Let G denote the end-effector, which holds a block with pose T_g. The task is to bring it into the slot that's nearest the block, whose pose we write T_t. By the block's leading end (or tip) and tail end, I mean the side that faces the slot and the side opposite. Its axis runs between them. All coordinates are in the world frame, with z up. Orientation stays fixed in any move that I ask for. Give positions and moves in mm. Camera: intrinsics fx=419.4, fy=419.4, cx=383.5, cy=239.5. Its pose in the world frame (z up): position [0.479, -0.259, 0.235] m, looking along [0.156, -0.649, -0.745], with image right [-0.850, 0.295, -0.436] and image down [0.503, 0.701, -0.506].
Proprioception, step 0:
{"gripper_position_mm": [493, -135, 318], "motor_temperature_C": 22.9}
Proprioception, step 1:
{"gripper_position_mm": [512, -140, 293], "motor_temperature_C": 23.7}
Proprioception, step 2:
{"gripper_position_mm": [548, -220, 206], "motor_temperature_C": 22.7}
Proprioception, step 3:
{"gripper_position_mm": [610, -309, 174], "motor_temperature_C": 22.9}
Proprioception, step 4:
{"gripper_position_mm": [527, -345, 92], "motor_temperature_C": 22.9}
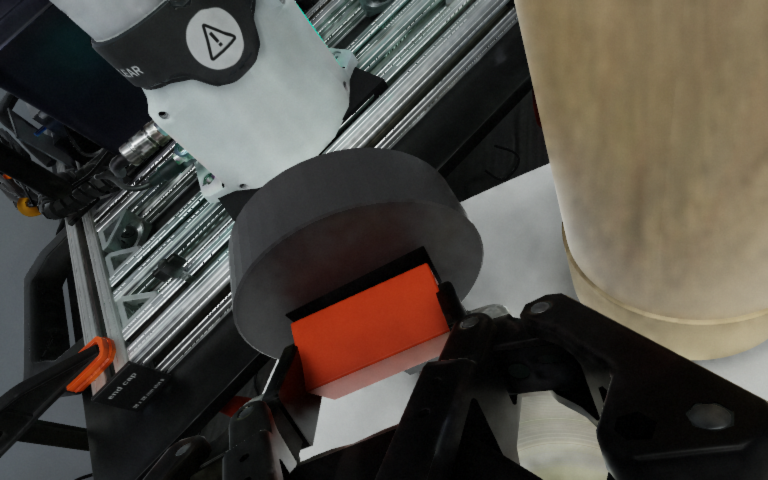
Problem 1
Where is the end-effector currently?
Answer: [527, -345, 92]
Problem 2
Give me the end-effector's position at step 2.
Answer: [548, -220, 206]
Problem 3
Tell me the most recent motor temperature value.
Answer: 22.9 C
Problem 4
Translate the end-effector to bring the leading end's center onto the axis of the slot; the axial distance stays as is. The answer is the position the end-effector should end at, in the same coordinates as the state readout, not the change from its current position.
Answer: [527, -345, 90]
